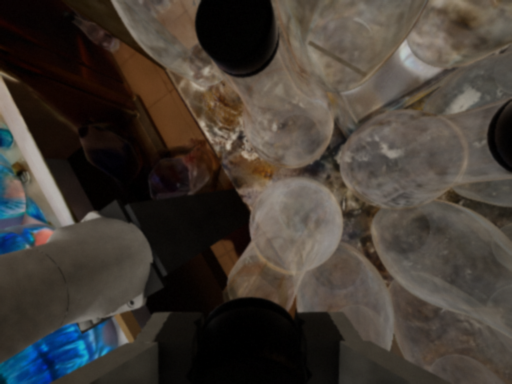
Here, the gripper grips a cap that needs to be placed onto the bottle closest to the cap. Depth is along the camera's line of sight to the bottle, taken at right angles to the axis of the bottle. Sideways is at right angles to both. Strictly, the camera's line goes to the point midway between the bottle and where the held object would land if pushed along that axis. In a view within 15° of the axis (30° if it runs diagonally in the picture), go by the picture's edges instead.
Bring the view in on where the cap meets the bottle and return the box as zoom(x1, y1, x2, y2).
zoom(170, 214, 340, 384)
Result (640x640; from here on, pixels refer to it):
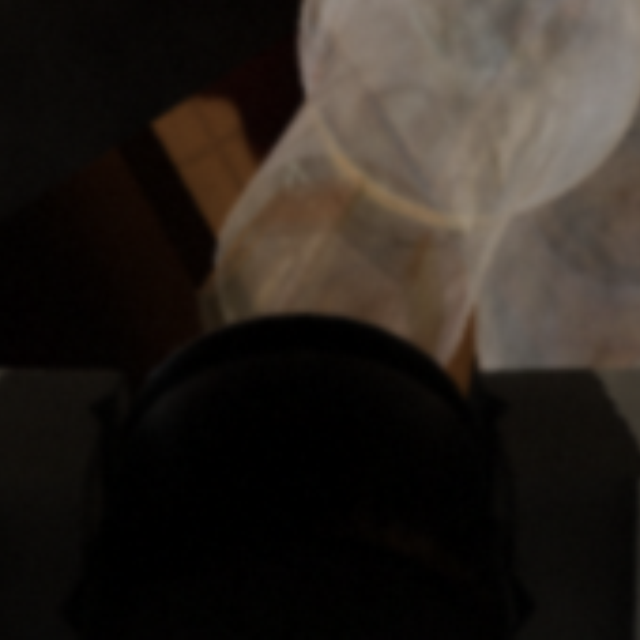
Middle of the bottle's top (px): [310, 334]
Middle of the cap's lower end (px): [299, 456]
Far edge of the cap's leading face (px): [230, 579]
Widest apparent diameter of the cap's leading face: 358 px
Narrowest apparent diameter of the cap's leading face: 277 px
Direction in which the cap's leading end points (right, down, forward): [-0.02, -0.32, 0.95]
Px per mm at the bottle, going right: 10.1
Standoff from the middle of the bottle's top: 16.6 mm
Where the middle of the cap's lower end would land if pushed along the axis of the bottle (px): [342, 358]
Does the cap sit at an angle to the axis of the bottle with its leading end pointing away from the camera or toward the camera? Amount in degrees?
Toward, 8 deg
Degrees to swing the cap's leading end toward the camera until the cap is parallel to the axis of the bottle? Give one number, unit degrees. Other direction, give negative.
-8
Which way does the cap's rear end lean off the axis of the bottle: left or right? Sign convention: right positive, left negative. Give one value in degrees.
19
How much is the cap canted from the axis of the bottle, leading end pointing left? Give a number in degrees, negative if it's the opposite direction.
19
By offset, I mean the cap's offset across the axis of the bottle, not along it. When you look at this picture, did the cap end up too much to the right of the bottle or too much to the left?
right
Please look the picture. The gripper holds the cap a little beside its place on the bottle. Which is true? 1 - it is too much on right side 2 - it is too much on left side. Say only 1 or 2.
1
